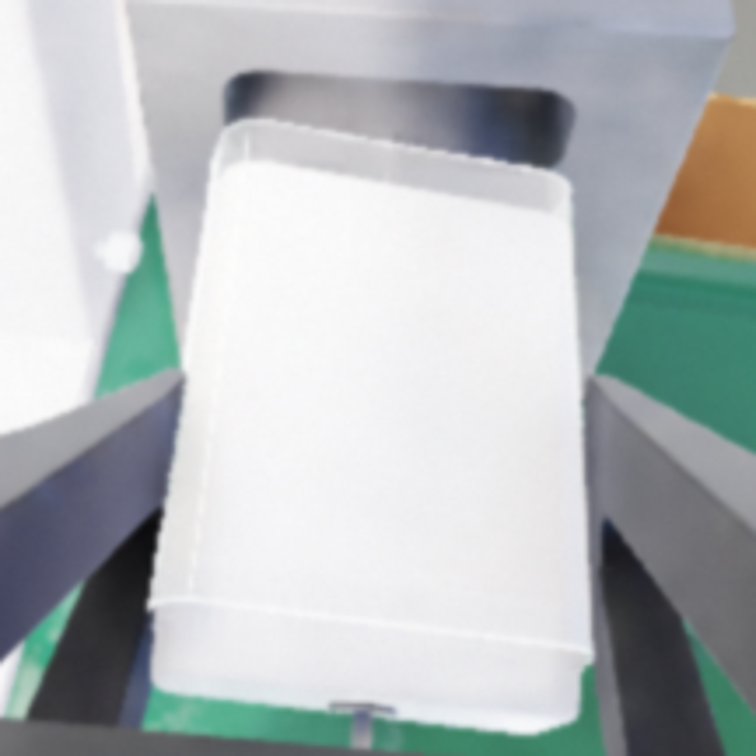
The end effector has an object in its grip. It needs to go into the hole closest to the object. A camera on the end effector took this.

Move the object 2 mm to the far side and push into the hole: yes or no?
No. Tilt the object's tail end 3 degrees to the near side, pivoting on its leading end. Twist it 12 degrees counterclockwise, as seen from its tail end. Then make that move, and guide it straight in.

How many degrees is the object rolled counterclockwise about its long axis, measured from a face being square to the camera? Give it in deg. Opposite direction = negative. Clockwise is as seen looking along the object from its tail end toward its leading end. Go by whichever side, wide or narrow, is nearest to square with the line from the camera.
-14

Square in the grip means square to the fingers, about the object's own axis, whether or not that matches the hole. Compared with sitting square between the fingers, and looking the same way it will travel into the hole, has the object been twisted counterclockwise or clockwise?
clockwise

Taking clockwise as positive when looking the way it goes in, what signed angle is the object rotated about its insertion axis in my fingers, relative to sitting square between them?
15°
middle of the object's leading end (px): [392, 133]
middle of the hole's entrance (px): [396, 124]
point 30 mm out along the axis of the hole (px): [388, 367]
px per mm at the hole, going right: 8.0
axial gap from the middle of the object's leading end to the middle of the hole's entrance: 2 mm
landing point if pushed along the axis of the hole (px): [392, 117]
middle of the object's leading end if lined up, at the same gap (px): [396, 140]
